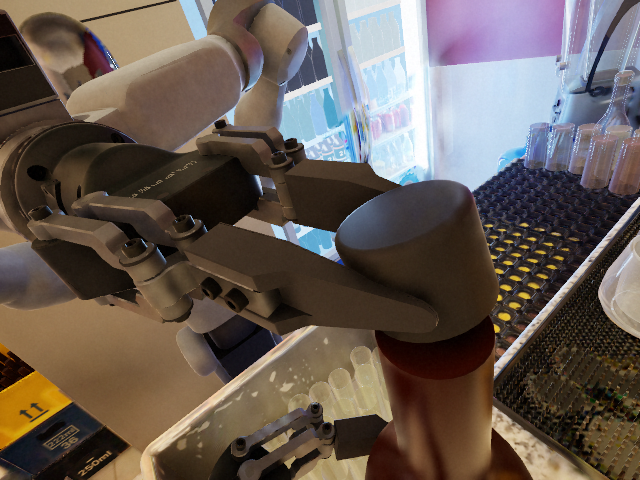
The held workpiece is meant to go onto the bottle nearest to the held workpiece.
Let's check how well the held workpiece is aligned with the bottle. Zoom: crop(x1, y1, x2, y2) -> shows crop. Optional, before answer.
crop(280, 150, 590, 460)
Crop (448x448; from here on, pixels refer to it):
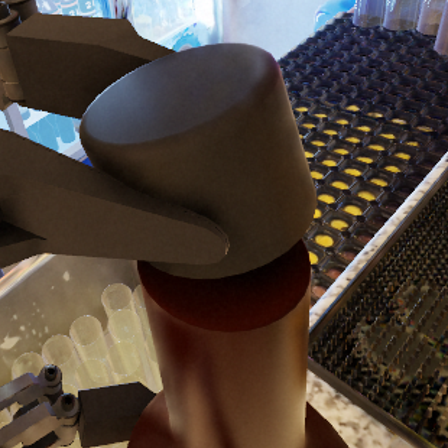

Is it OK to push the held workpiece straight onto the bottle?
Not yet. Tilt the held workpiece's top 13 degrees right and 6 degrees towards the camera, pivoting on its lower end. Shift the held workpiece 5.1 mm towards the camera. Then push it straight on.
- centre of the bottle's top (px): (217, 251)
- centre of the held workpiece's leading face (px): (215, 207)
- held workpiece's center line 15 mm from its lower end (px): (187, 137)
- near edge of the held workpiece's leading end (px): (220, 278)
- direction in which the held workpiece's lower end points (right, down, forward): [0.44, 0.81, 0.38]
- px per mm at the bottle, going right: 6.2
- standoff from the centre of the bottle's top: 5.5 mm
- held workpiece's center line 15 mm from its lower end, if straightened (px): (209, 138)
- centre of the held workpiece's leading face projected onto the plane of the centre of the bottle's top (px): (217, 229)
